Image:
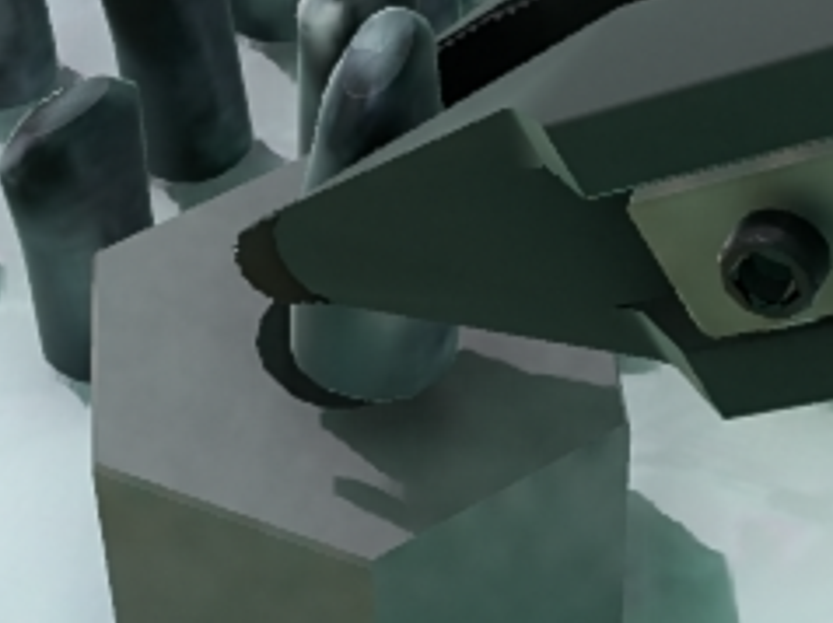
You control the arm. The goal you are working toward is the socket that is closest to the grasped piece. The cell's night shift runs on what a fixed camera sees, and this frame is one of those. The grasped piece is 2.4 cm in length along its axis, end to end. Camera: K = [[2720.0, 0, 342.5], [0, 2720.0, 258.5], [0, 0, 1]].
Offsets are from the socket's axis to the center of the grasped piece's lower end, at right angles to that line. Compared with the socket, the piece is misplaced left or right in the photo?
Right

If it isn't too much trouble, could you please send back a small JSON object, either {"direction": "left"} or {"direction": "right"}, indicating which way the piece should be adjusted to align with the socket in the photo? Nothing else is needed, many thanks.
{"direction": "left"}

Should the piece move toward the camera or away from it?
away

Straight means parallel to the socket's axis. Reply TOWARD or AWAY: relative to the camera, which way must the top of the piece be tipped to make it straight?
TOWARD

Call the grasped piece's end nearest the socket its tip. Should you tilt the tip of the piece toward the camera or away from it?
away

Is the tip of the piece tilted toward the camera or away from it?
toward

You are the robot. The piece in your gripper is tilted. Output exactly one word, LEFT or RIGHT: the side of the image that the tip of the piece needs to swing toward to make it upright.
RIGHT
